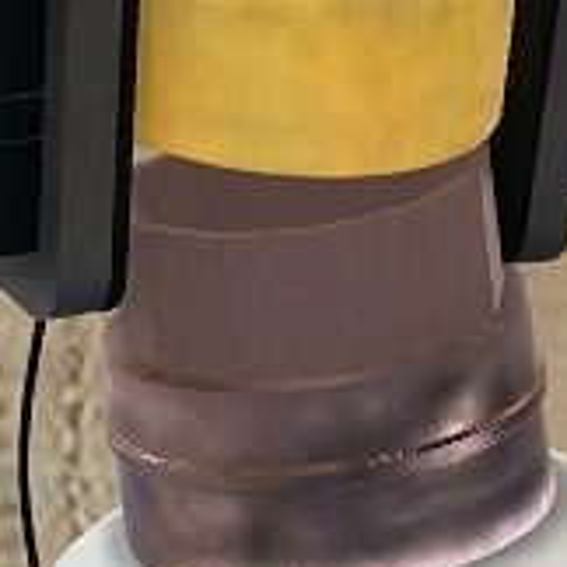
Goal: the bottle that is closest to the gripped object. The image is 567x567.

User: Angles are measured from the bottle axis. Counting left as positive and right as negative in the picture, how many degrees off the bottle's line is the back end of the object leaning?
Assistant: -13°
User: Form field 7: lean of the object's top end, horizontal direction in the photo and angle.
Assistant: Right, 13°
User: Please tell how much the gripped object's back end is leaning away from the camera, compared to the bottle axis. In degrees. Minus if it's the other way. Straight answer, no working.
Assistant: -7
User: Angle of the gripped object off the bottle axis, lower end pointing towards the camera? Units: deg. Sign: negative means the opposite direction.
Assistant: -7
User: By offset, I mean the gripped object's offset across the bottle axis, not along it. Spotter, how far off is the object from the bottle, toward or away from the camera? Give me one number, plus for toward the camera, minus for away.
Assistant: -3 mm
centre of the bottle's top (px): x=296, y=173
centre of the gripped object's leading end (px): x=275, y=86
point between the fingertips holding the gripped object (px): x=267, y=199
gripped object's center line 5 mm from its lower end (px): x=281, y=34
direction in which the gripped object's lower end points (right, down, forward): [-0.12, 0.88, 0.46]
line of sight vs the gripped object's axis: 68°
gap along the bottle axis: 7 mm
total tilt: 14°
